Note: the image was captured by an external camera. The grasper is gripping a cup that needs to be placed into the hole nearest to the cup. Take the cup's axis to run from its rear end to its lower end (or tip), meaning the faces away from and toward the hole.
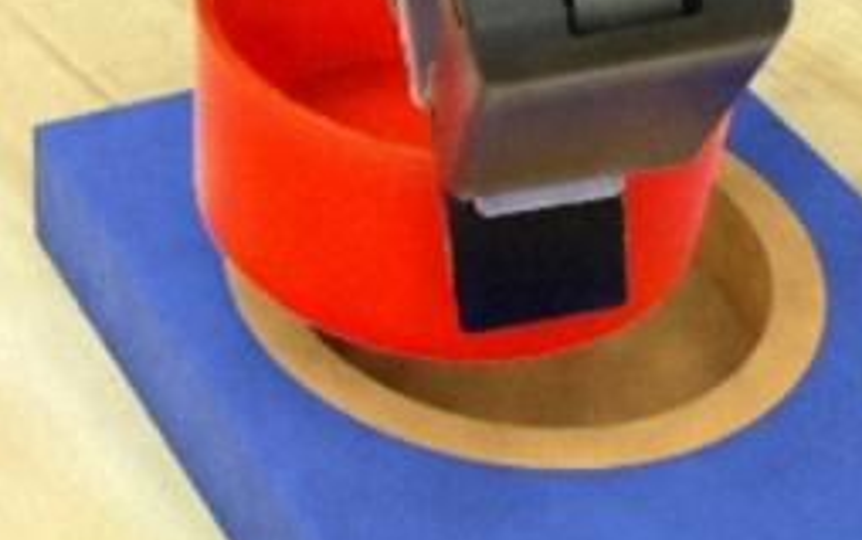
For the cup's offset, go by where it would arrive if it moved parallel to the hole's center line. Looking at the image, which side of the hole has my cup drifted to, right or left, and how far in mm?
Left, 12.3 mm
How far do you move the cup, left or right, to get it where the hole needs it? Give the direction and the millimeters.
12.3 mm right
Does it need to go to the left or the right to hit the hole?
right
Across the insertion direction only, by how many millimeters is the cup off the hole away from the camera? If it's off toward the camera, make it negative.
-4.0 mm
